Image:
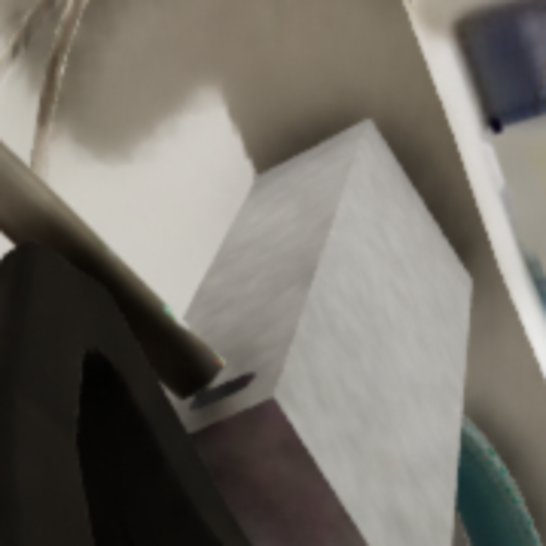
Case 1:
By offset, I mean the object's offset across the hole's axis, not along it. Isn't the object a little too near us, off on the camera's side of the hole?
No

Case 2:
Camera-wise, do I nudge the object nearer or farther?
nearer

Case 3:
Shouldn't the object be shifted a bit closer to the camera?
Yes

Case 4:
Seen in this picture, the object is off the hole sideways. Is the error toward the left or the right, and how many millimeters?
Toward the left, 1.0 mm

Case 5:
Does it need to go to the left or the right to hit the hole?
right

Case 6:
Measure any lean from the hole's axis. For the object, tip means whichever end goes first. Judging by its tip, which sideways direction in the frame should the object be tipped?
Left

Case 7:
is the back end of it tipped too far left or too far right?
left
